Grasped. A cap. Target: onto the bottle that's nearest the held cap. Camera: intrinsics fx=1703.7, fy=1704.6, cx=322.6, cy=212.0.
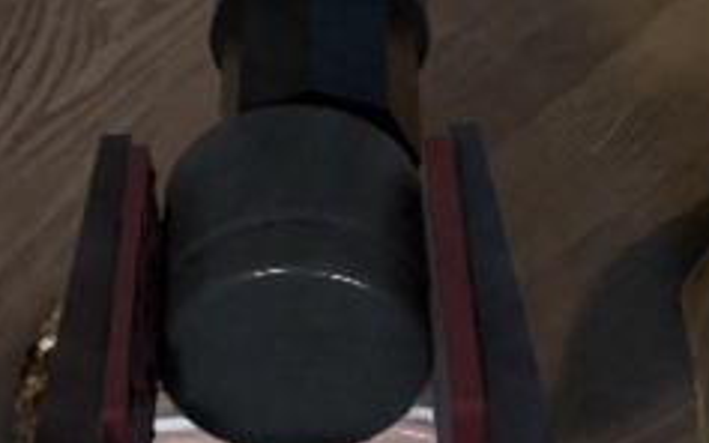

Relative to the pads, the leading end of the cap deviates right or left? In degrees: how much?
0°
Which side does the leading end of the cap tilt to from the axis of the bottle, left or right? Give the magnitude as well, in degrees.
left, 1°
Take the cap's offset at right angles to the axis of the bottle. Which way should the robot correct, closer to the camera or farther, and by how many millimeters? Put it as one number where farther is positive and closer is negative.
+2.9 mm
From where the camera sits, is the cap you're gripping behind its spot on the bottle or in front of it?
In front
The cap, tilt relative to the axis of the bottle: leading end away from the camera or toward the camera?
away
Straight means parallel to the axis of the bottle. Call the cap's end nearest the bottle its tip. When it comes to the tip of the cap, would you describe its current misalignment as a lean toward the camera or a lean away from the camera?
Away
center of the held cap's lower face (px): x=293, y=209
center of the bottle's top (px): x=318, y=166
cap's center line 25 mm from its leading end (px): x=295, y=358
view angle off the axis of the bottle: 45°
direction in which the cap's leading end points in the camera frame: [-0.02, -0.64, 0.76]
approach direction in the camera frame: [0.00, -0.73, 0.69]
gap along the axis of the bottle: 10.2 mm
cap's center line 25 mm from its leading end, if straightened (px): x=289, y=375
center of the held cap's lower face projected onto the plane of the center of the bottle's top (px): x=295, y=149
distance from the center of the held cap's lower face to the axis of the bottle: 4.1 mm
